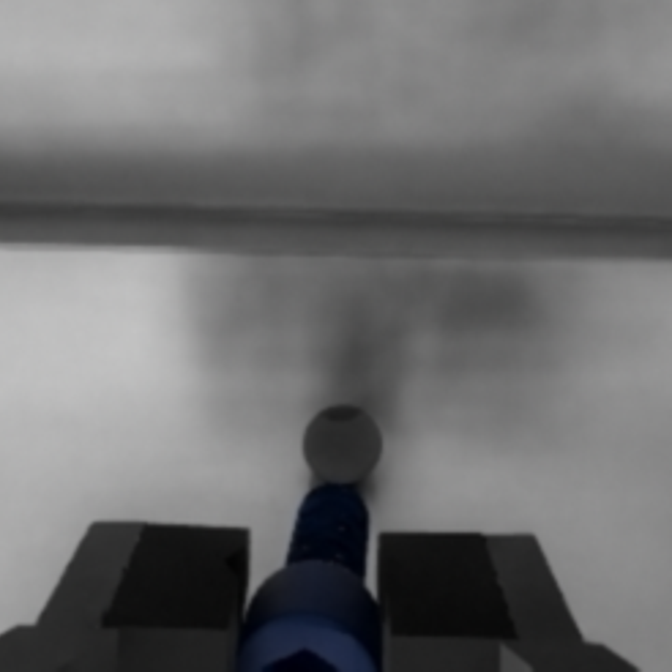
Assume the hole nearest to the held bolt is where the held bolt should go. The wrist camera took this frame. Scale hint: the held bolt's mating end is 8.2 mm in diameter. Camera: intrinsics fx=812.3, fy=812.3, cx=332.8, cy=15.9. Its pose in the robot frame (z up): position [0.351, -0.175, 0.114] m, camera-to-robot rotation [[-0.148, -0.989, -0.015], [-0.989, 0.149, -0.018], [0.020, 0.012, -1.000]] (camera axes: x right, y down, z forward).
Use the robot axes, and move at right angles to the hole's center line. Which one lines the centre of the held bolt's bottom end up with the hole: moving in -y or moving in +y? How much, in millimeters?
2.2 mm -y
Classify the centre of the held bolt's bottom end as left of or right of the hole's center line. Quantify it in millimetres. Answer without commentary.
1.4 mm left
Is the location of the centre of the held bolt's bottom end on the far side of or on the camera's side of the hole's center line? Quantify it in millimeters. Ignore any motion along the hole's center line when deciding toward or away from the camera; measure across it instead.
7.6 mm to the far side
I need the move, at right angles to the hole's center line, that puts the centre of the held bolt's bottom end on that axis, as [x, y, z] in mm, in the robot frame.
[7.5, -2.2, 0.0]
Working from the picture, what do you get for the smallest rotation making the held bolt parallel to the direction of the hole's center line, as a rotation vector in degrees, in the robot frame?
[5, -7, 0]
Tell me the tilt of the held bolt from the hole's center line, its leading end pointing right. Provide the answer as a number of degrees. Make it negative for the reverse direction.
6
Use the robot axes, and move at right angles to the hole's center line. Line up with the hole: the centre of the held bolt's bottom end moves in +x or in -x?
+x
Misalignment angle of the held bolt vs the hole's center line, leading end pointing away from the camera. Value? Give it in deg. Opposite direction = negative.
6
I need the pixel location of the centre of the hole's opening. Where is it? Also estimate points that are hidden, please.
(342, 444)
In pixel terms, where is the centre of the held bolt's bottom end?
(333, 518)
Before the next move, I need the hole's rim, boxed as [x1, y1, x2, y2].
[303, 406, 381, 483]
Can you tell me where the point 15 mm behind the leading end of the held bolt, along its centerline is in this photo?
(320, 599)
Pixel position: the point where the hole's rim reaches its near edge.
(341, 405)
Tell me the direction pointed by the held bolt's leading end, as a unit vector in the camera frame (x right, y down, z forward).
[0.08, 0.09, 0.99]
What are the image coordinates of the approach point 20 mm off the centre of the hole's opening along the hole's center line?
(349, 562)
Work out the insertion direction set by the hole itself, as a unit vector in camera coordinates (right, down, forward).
[-0.02, -0.01, 1.00]
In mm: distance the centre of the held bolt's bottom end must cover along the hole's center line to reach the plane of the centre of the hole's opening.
1.4 mm
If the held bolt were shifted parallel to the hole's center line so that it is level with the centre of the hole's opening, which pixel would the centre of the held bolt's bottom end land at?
(333, 510)
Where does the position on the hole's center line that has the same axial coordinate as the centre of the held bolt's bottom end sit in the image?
(343, 451)
